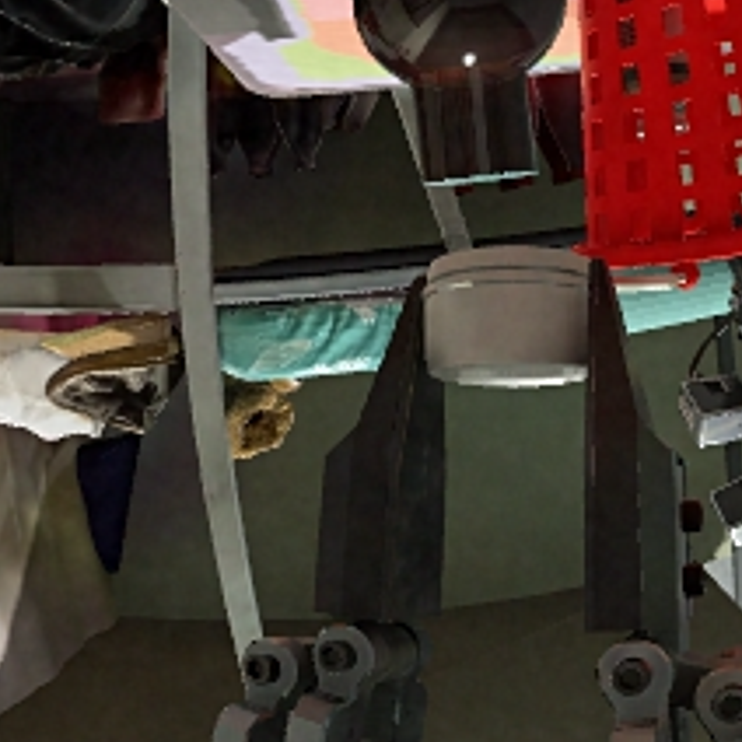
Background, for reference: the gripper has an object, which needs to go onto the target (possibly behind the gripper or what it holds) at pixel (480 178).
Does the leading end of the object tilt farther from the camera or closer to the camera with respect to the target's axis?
farther

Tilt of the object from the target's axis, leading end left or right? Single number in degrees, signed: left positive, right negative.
-7
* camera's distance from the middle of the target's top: 15.0 cm
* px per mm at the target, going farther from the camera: 0.3
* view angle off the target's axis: 87°
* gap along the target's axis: 16.7 mm
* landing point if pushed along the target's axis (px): [501, 173]
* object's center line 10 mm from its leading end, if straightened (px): [520, 325]
